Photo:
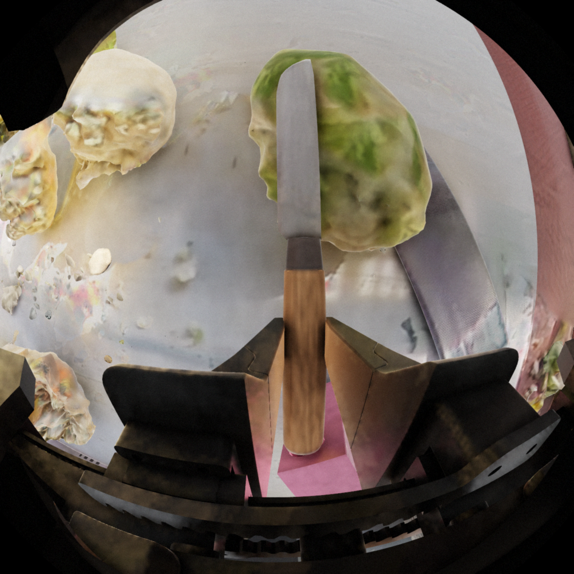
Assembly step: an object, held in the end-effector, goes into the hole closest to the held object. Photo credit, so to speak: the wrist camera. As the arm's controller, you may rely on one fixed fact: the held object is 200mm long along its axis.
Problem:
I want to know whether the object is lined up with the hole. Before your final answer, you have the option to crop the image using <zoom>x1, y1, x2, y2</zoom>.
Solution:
<zoom>170, 310, 370, 510</zoom>
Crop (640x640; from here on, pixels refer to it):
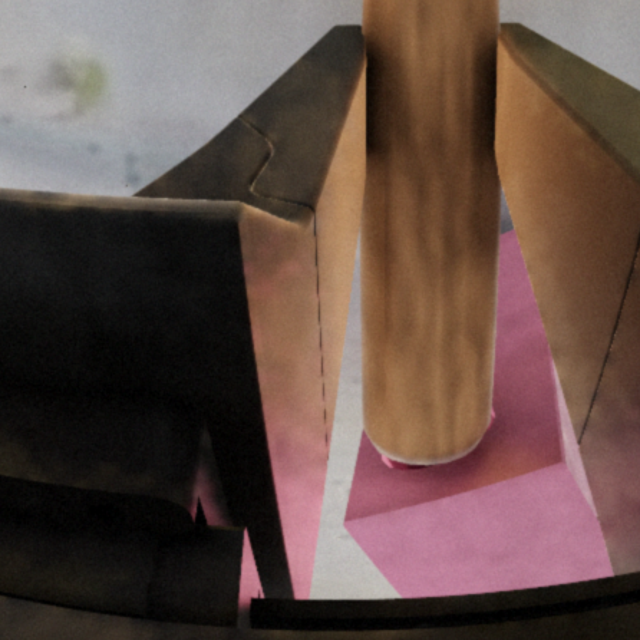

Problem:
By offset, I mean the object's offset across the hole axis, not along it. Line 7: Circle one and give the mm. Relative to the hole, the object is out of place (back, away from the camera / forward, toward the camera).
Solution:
Forward, toward the camera, 6.5 mm

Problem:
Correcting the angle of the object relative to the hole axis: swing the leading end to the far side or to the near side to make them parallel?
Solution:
near side

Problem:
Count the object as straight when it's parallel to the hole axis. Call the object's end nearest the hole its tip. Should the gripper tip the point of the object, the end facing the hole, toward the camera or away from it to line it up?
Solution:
Toward the camera

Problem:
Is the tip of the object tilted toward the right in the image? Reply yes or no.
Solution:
no

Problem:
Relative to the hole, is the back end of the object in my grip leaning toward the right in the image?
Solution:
Yes

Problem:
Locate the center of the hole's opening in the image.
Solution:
(437,434)

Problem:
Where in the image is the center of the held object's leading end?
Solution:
(426,441)

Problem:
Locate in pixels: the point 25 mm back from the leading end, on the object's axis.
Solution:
(427,333)

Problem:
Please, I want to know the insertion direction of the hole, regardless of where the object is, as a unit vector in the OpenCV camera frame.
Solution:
[0.44, 0.90, 0.04]

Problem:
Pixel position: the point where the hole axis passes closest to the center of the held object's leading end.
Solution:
(426,417)

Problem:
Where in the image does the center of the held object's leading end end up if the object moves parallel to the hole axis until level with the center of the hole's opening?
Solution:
(437,458)
